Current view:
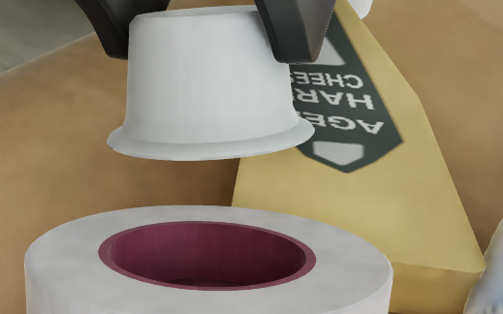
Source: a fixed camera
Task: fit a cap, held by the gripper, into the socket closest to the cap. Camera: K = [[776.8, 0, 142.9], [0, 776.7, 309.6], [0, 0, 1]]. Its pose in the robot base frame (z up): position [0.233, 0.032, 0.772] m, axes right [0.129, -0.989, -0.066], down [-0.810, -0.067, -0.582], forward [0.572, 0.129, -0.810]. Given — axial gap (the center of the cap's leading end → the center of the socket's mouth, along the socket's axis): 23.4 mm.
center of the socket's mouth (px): (206, 251)
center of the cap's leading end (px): (209, 136)
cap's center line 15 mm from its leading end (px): (206, 53)
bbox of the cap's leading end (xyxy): [106, 117, 314, 161]
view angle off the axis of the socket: 72°
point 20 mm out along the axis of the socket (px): (210, 152)
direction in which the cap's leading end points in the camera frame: [0.07, 0.91, 0.40]
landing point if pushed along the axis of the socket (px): (204, 254)

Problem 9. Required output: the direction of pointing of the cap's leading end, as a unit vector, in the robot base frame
[-0.50, -0.08, -0.86]

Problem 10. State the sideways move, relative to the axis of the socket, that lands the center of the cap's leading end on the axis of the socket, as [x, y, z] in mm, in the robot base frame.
[1.5, -0.3, -0.9]

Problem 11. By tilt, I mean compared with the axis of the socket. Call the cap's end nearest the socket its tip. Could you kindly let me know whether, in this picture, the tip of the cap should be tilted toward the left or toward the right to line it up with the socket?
The tip should be tilted toward the left.

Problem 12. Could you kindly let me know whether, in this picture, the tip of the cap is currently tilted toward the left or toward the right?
The tip is tilted toward the right.

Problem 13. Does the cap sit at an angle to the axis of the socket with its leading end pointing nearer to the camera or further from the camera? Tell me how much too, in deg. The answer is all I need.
further, 1°

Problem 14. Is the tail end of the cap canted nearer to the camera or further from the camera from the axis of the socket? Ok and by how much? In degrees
nearer, 1°
